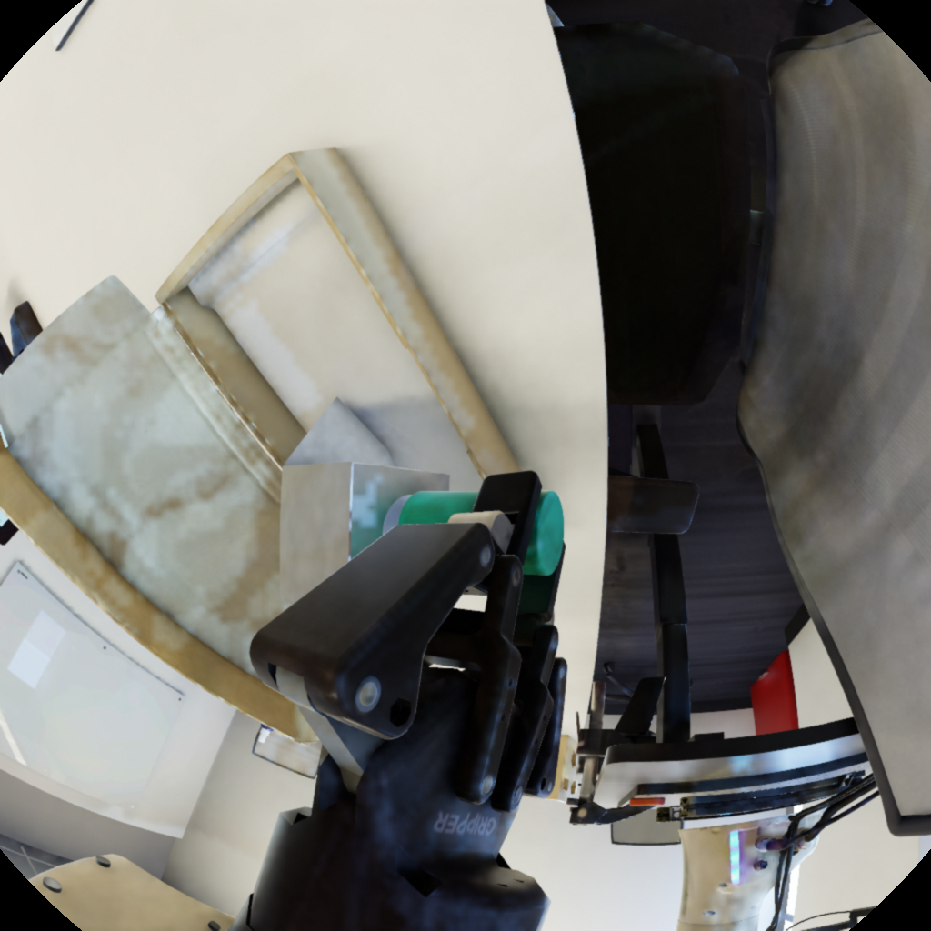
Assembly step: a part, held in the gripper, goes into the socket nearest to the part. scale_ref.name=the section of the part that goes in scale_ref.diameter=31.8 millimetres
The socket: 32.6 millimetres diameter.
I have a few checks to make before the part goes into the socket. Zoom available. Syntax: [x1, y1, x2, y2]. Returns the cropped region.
[360, 330, 640, 610]
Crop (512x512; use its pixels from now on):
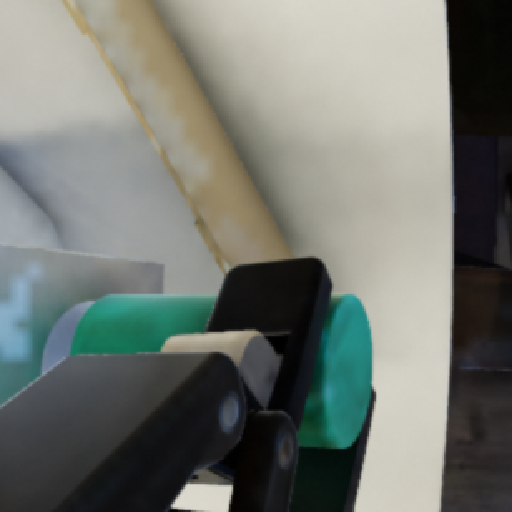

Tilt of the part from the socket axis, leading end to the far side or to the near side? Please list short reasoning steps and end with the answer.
If it were straight, the part would be seen about 48° from end-on
It's seen about 54° from end-on
Its tail end leans 54 - 48 = 6° to the far side, so its leading end points to the near side
So: Near side

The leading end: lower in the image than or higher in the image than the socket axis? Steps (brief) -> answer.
Leading end at (110, 360), socket at (90, 367)
Gap along the axis ≈ 6.5 mm
Pushed straight in, it lands at (90, 358)
Its miss has a component of 9.2 px toward the top of the picture
Scale that way ≈ 4.11 px/mm
Offset = 9.2 / 4.11 = 2.2 mm
So: Higher

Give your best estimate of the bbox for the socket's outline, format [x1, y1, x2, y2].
[41, 301, 133, 434]

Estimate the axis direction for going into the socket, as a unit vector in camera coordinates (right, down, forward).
[-0.81, 0.03, 0.59]

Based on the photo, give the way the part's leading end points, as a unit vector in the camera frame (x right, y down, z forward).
[-0.86, 0.03, 0.50]

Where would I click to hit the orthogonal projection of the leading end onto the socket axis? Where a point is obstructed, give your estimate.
(110, 369)
